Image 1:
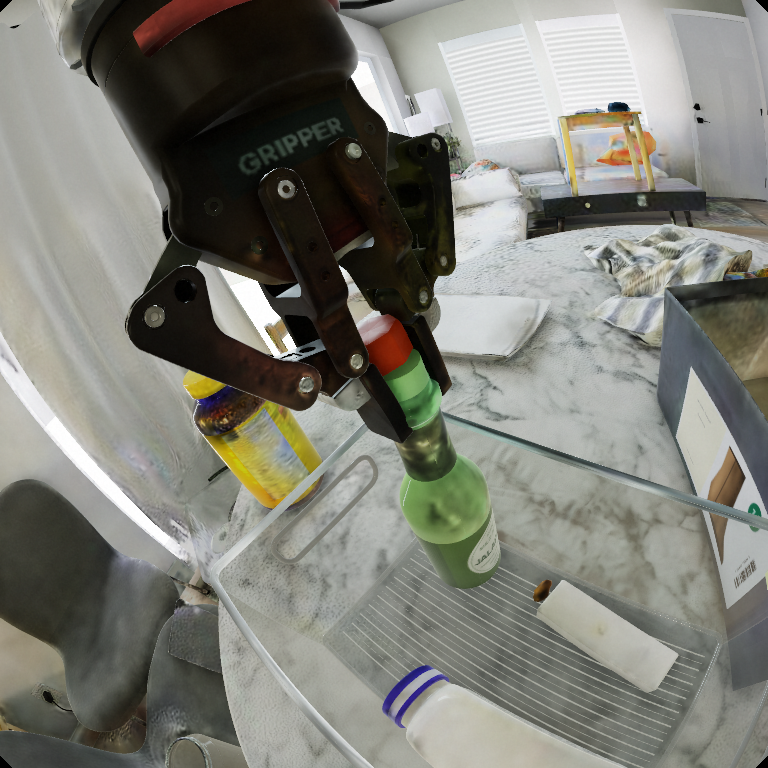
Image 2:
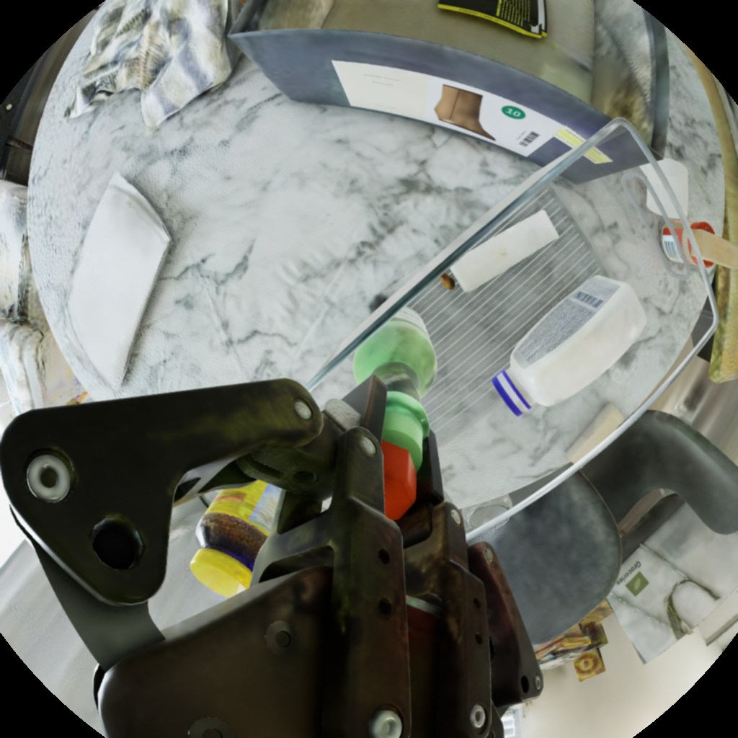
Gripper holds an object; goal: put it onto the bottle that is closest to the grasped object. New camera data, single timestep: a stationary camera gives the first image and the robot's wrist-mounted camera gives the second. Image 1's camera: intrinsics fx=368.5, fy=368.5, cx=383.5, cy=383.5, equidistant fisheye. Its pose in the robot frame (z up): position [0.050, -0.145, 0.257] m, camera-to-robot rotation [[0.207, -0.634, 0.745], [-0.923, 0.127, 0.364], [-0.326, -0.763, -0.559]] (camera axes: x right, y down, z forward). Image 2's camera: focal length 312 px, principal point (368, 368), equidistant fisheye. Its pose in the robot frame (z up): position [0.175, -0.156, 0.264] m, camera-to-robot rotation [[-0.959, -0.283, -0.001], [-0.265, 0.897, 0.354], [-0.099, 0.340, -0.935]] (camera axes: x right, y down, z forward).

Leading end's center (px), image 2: (378, 469)
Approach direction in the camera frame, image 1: [0.33, 0.76, 0.56]
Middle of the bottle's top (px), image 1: (393, 363)
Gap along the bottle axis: 1.5 mm
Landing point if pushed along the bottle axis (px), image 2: (378, 466)
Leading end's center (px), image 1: (383, 358)
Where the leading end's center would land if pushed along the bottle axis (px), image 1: (384, 361)
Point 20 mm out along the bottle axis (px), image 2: (384, 502)
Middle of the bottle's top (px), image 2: (388, 459)

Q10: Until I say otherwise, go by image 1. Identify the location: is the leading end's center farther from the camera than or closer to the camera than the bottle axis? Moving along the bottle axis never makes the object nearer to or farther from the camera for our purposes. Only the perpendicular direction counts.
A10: Farther

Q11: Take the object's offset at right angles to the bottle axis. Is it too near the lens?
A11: No
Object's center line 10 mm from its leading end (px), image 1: (372, 338)
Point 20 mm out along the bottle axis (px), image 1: (375, 319)

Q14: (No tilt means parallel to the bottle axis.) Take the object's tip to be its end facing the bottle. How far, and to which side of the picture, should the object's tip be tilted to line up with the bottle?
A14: 6° to the left

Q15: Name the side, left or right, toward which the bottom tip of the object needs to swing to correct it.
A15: left

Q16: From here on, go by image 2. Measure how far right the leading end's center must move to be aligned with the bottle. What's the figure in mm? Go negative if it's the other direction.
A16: 2.8

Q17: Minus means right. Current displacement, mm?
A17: 2.8 mm
